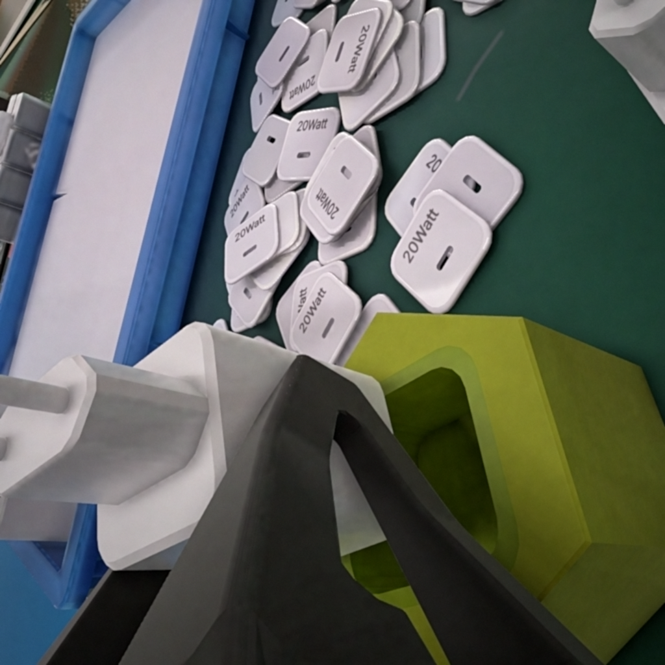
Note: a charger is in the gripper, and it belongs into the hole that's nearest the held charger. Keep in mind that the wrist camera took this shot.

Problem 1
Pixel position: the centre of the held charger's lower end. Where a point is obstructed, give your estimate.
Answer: (335, 471)
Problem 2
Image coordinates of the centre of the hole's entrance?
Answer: (405, 480)
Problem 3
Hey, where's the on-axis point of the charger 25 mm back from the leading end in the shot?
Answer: (241, 457)
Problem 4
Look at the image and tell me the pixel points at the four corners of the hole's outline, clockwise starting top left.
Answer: (333, 424), (457, 355), (507, 559), (355, 600)
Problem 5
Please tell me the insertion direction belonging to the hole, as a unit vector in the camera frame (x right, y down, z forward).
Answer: [0.77, 0.23, 0.60]
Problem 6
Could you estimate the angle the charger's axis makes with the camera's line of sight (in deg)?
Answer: 42
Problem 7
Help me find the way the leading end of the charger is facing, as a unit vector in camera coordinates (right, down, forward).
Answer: [0.67, 0.25, 0.70]
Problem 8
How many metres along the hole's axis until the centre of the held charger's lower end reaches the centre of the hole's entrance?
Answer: 0.0078 m
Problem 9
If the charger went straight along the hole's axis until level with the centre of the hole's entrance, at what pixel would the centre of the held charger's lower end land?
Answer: (363, 474)
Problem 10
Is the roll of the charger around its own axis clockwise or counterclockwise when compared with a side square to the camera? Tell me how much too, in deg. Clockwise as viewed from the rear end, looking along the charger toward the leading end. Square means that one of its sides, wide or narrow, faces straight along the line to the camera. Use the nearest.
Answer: 25° counterclockwise
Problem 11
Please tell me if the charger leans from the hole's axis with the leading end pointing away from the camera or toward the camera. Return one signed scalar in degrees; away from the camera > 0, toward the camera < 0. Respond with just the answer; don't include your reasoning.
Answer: 8
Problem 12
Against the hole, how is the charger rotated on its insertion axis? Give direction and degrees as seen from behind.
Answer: Anticlockwise 2°
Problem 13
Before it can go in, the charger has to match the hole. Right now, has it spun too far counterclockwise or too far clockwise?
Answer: counterclockwise
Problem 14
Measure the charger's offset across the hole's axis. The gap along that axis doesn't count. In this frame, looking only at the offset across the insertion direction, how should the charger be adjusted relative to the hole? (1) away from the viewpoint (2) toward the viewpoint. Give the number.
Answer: 2
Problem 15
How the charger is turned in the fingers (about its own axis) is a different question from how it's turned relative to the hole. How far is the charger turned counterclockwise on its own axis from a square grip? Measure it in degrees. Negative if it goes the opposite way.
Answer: -14
